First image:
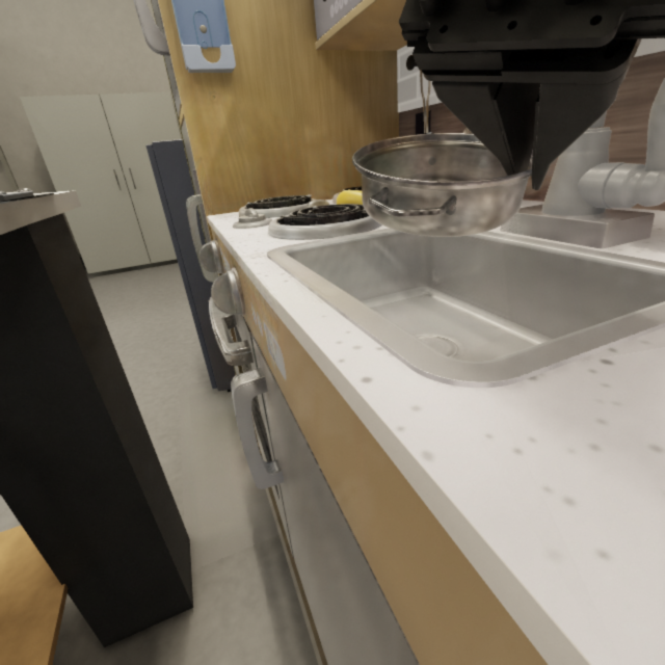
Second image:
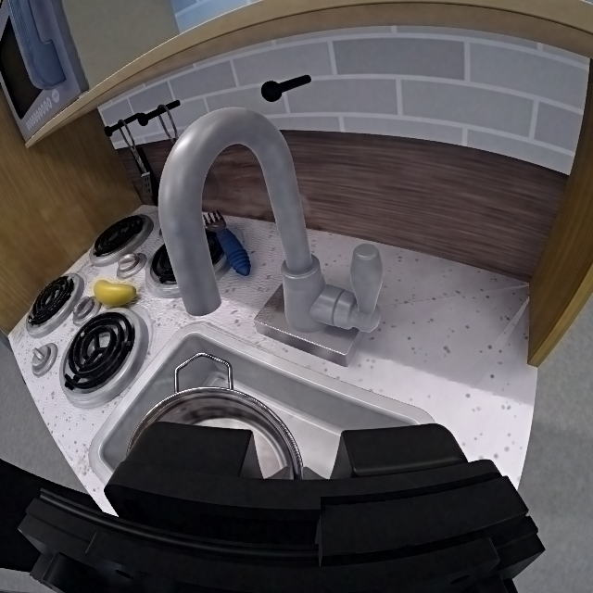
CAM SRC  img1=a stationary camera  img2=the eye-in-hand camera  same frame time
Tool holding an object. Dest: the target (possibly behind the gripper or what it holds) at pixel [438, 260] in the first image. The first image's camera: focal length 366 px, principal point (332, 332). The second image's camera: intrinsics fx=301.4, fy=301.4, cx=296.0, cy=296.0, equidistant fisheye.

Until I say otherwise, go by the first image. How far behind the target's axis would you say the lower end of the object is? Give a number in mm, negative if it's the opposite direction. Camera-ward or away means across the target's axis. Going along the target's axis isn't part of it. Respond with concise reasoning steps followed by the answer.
The first image: leading end at (436, 209), target at (438, 260)
The second image: leading end at (221, 475), target at (234, 455)
Let g be the gap along the axis, d the offset away from the first image's camera, and s the offset to the right in the first image
s ≈ -2.1 mm
In the first image it looks 29.9 mm out along the axis: 0.96 g + 0.26 d = 29.9
In the second image it looks -0.2 mm out along the axis: 0.41 g + 0.73 d - 0.54 s = -0.2
Solving: g = 37.3 mm, d = -22.8 mm
Final answer: -22.8
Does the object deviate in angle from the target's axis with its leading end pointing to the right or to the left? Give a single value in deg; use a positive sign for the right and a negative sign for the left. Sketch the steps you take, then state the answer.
Leading end at (436, 209)
30 mm back along its center line: (443, 154)
If it were straight, that would be at (438, 153)
The difference has a component of 4.8 px to the right
At about 1.9 px/mm, that's 4.8 / 1.9 = 2.5 mm
Its back end leans asin(2.5 / 30) = 5° that way, so its leading end points to the left
Final answer: -5
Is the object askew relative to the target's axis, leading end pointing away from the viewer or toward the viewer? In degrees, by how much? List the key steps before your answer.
If it were straight, the object would be seen about 82° from end-on
It's seen about 69° from end-on
Its back end leans 82 - 69 = 13° toward the viewer, so its leading end points away from the viewer
Final answer: away, 13 deg
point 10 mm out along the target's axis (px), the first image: (438, 246)
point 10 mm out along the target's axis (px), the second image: (229, 452)
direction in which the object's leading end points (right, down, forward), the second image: [0.01, 0.55, 0.84]
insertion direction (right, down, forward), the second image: [0.17, 0.67, 0.72]
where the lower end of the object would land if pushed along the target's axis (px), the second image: (241, 483)
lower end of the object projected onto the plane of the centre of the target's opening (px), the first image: (434, 270)
